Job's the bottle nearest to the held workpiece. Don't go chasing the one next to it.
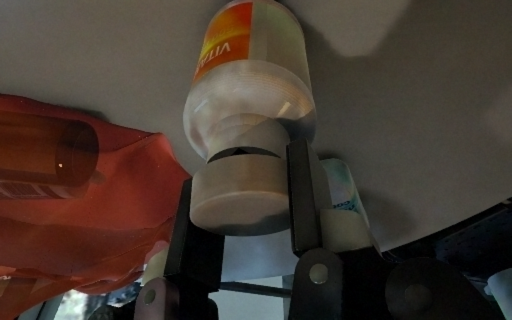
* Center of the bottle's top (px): (247, 174)
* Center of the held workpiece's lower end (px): (248, 184)
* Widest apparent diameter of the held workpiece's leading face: 110 px
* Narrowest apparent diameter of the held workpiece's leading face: 52 px
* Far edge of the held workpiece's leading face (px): (246, 206)
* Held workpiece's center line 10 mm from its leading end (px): (249, 210)
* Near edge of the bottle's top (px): (248, 146)
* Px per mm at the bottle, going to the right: 2.7
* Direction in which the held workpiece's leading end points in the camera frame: [-0.05, -0.84, 0.54]
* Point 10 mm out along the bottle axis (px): (246, 197)
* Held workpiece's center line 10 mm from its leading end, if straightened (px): (246, 209)
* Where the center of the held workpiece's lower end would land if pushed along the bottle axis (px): (248, 174)
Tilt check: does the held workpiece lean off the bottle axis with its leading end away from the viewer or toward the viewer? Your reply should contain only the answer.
Toward
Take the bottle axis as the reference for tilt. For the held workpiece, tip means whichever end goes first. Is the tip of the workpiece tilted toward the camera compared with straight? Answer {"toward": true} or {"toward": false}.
{"toward": true}
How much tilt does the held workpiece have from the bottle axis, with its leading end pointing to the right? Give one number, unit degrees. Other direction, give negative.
-5
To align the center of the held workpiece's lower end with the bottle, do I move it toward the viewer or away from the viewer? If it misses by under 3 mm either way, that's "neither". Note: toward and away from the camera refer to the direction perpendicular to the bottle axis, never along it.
neither
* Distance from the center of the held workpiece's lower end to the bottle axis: 0.5 mm
